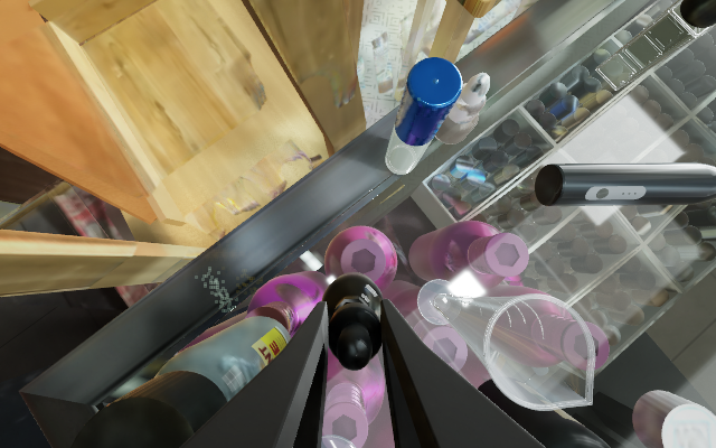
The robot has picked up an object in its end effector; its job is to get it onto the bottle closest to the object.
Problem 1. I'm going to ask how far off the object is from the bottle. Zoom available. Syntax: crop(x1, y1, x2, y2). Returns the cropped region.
crop(310, 280, 430, 400)
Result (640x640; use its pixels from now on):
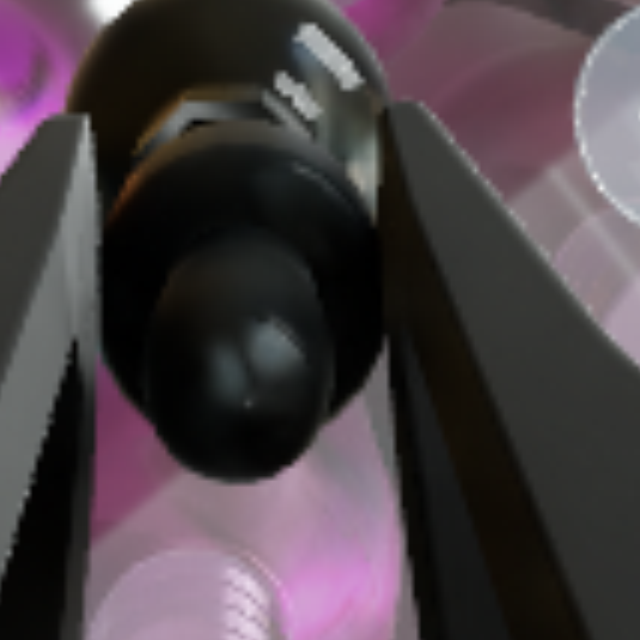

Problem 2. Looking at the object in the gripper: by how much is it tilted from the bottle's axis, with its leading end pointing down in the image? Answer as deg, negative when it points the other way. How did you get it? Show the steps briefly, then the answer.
Leading end at (241, 257)
30 mm back along its center line: (237, 380)
If it were straight, that would be at (239, 376)
The difference has a component of 3.6 px down in the image
At about 17.46 px/mm, that's 3.6 / 17.46 = 0.2 mm
Its back end leans asin(0.2 / 30) = 0° that way
=> 0

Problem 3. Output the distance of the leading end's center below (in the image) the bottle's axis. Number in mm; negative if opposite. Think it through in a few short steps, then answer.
Leading end at (241, 257), bottle at (224, 196)
Gap along the axis ≈ 8.1 mm
Pushed straight on, it lands at (241, 234)
Its miss has a component of 38.5 px down in the image
Scale that way ≈ 12.09 px/mm
Offset = 38.5 / 12.09 = 3.2 mm
=> 3.2

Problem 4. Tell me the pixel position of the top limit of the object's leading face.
(241, 116)

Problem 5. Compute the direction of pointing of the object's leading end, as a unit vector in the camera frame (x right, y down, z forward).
[0.00, 0.13, 0.99]
